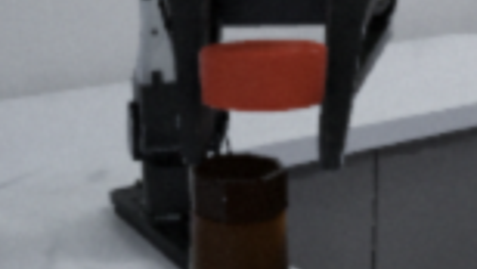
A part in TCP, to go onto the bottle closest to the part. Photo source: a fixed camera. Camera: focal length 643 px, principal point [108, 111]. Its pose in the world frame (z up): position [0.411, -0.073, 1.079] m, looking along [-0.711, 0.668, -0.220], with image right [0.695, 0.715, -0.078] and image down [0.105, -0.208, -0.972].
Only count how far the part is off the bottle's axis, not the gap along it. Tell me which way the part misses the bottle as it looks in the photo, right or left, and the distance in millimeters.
Right, 6.8 millimeters
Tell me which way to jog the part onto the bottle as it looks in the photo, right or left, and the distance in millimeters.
Left, 6.8 millimeters
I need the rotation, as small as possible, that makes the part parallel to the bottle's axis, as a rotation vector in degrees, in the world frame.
[2, 0, 0]
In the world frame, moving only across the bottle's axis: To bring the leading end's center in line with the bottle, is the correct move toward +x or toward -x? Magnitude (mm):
-x, 5.8 mm
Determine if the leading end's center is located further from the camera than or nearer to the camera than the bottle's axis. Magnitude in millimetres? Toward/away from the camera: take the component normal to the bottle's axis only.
Can't tell exactly from this view: probably between 6.0 mm nearer and 6.0 mm further. A closer look or another angle would help.
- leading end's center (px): [261, 101]
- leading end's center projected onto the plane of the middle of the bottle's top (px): [263, 166]
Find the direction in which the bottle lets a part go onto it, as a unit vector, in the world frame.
[0.00, 0.00, -1.00]
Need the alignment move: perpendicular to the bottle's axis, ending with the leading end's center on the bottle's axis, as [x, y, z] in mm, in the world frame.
[-5.8, -3.5, 0.0]
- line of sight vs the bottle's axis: 72 degrees
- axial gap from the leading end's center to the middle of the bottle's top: 17.2 mm
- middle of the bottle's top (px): [236, 166]
